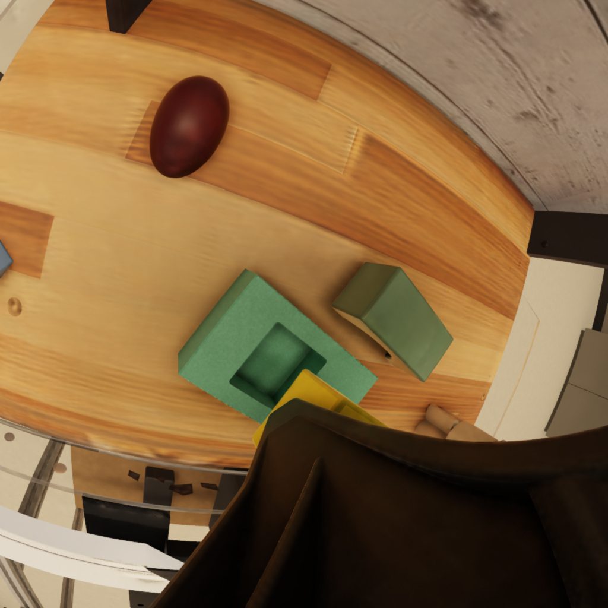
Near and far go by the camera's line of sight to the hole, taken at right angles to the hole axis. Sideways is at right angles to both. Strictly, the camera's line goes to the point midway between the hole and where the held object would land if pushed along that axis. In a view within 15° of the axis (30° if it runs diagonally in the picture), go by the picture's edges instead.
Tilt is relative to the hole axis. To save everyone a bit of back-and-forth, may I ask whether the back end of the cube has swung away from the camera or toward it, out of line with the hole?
Toward
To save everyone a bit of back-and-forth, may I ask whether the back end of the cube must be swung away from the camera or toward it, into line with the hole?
Away
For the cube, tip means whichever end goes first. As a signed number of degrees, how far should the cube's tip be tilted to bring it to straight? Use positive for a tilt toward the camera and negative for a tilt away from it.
+7°
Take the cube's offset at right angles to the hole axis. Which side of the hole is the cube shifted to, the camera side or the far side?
The far side, 6.0 mm.
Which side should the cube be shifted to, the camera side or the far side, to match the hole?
The camera side, 6.0 mm.
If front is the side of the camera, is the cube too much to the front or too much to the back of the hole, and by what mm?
Too much to the back, 6.0 mm.
